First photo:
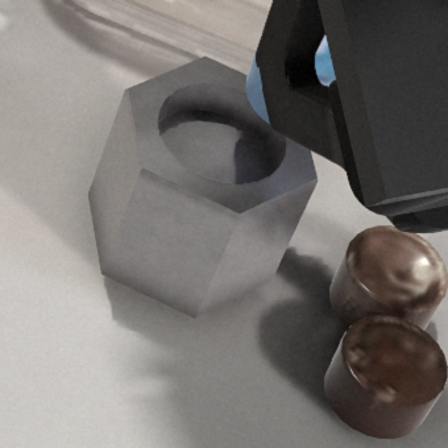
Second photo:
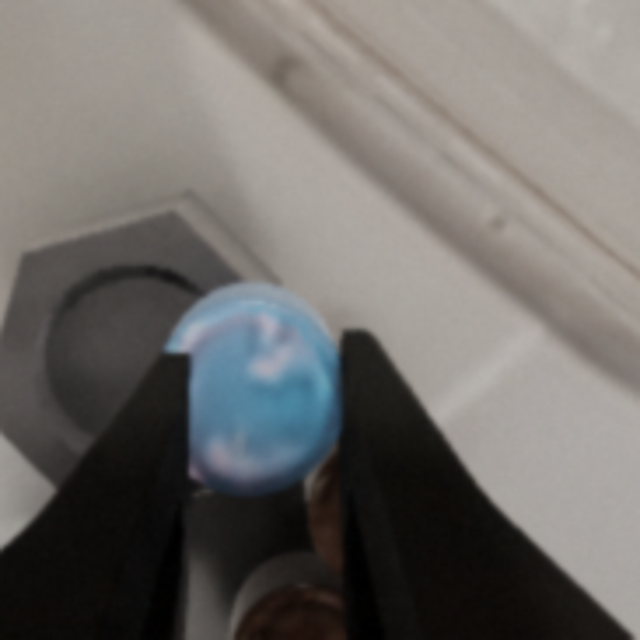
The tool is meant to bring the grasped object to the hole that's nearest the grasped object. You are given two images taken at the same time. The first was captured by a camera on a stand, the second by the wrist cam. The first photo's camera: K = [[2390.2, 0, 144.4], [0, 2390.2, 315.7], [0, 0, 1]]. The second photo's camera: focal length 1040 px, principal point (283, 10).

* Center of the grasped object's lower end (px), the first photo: (297, 99)
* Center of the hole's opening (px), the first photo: (222, 132)
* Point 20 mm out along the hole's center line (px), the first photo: (254, 53)
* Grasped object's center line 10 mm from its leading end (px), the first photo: (313, 59)
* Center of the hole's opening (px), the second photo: (133, 366)
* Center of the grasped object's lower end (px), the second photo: (251, 368)
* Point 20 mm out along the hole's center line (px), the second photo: (108, 417)
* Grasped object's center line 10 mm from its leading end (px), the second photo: (249, 392)
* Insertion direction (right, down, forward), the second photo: [-0.02, 0.09, 1.00]
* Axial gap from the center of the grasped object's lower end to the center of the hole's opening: 0.005 m
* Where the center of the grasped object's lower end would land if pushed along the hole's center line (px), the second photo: (252, 357)
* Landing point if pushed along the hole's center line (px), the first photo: (289, 118)
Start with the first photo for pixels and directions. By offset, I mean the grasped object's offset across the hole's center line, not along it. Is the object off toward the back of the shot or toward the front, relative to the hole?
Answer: Toward the back
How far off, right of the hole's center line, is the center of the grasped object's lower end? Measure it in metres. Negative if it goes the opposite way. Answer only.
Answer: 0.010
